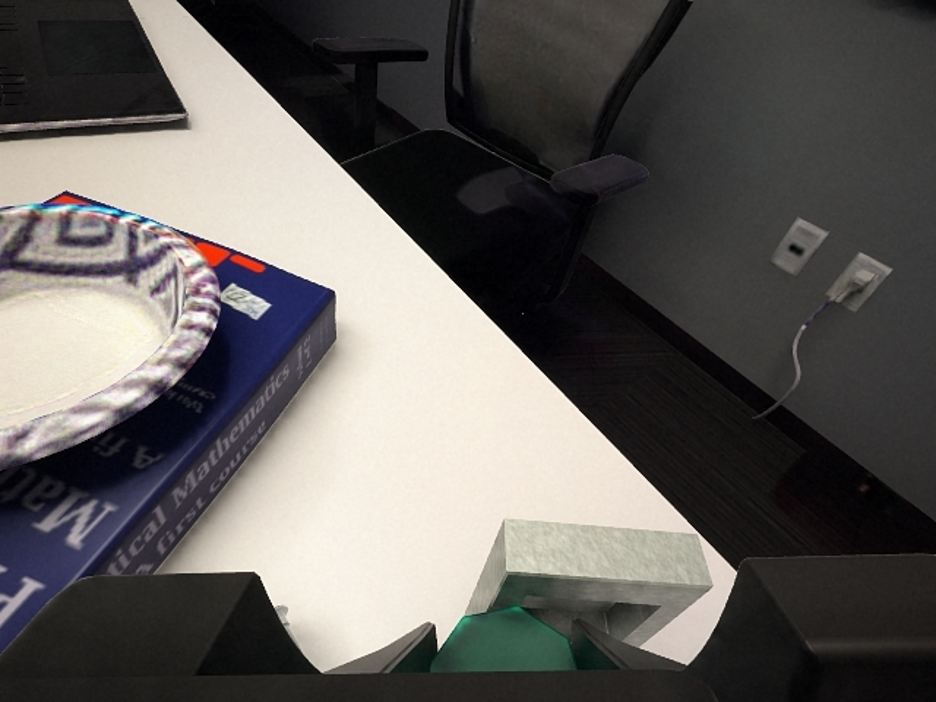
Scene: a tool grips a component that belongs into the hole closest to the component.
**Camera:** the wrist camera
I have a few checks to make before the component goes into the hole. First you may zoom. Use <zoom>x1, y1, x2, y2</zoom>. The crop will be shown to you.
<zoom>280, 132, 850, 702</zoom>
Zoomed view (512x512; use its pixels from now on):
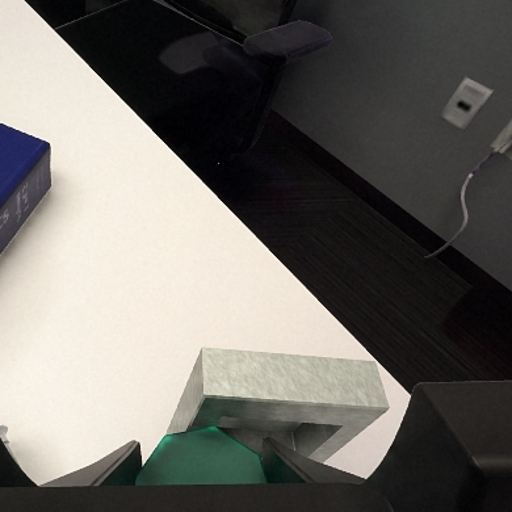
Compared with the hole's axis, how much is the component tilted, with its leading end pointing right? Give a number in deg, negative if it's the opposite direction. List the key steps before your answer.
Leading end at (193, 458)
10 mm back along its center line: (199, 490)
If it were straight, that would be at (194, 492)
The difference has a component of 5.5 px right
At about 3.16 px/mm, that's 5.5 / 3.16 = 1.7 mm
Its rear end leans asin(1.7 / 10) = 10° that way, so its leading end points left
So: -10
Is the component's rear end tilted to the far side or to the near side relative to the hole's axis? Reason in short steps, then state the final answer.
Leading end at (193, 458)
10 mm back along its center line: (199, 490)
If it were straight, that would be at (194, 492)
The difference has a component of 0.9 px to the near side
At about 0.87 px/mm, that's 0.9 / 0.87 = 1.0 mm
Its rear end leans asin(1.0 / 10) = 6° that way, so its leading end points to the far side
So: near side
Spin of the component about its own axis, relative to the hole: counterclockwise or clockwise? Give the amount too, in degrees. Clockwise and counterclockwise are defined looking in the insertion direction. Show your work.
Across its leading end, its midline runs from (165, 463) to (220, 452)
Matched to the hole, that would run from (165, 460) to (220, 455)
So it's rolled about 13° counterclockwise
So: counterclockwise, 13°
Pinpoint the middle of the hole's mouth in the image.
(263, 443)
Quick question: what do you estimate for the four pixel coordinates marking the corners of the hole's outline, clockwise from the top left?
(221, 416), (344, 424), (298, 465), (195, 459)
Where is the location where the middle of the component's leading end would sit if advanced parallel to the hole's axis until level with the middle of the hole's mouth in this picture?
(193, 444)
